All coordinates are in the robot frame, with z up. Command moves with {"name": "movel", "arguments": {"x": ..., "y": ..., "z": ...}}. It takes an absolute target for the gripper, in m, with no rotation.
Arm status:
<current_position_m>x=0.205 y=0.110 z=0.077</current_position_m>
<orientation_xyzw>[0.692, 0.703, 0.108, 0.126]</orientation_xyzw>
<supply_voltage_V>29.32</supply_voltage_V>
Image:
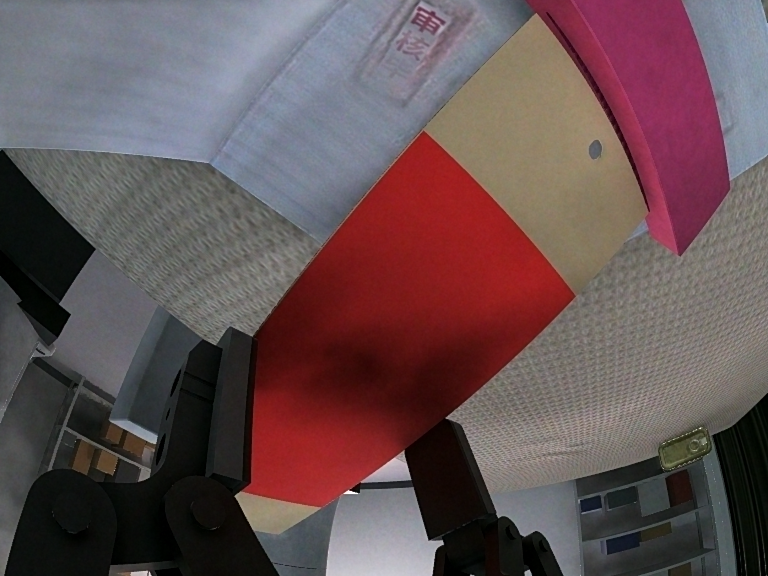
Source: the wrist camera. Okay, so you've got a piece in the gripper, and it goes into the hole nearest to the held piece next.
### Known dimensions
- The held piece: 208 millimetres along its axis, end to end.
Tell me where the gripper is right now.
x=0.205 y=0.110 z=0.077

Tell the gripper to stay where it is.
{"name": "movel", "arguments": {"x": 0.205, "y": 0.110, "z": 0.077}}

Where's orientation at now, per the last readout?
[0.692, 0.703, 0.108, 0.126]
